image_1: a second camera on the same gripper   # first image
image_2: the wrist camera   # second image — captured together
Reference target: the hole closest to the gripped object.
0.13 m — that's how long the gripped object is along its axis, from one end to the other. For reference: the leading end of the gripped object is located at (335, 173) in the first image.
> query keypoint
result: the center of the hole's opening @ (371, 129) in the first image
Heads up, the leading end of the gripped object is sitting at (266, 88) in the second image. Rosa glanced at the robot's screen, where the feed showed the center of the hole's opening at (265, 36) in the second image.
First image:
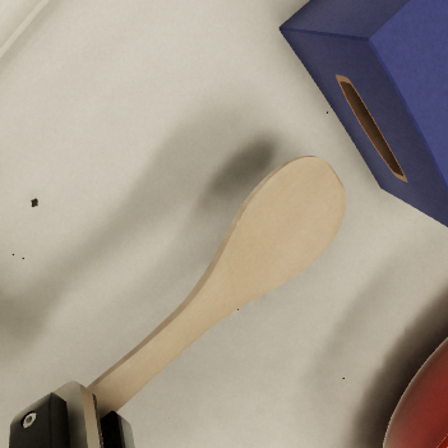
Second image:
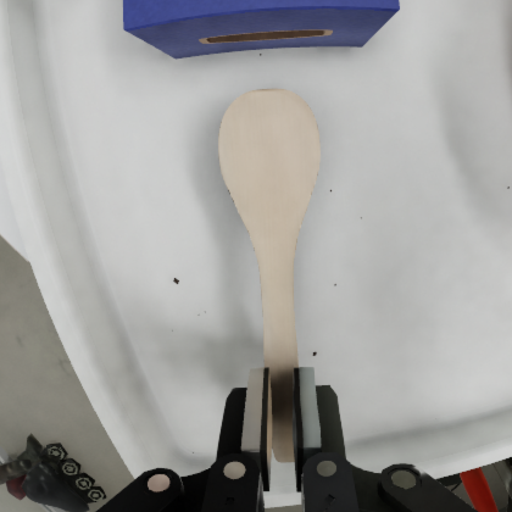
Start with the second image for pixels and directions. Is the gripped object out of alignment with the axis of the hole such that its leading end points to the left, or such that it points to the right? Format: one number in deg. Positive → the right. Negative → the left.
0.4

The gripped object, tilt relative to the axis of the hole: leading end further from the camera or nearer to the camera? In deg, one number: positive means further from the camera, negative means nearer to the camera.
7.4

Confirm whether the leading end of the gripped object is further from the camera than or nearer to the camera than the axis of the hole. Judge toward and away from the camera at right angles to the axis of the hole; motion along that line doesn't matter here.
nearer

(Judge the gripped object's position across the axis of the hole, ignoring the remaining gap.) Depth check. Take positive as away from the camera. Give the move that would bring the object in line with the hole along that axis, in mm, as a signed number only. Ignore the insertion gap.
+5

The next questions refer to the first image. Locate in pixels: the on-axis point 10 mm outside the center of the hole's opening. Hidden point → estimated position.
(347, 152)

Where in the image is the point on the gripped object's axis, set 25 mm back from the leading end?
(273, 238)

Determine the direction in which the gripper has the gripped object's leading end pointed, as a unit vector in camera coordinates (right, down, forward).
[0.72, -0.69, 0.02]

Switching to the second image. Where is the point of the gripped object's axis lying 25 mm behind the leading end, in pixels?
(270, 171)

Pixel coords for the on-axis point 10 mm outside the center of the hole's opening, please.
(267, 66)

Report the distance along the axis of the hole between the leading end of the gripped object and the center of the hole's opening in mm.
18 mm

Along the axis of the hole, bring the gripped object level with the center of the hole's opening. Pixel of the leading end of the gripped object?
(263, 32)

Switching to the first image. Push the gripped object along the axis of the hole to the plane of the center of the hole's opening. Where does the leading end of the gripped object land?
(379, 131)

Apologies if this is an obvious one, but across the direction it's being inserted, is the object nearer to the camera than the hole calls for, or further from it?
nearer

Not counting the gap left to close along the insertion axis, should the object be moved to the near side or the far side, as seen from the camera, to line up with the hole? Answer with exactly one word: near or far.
far
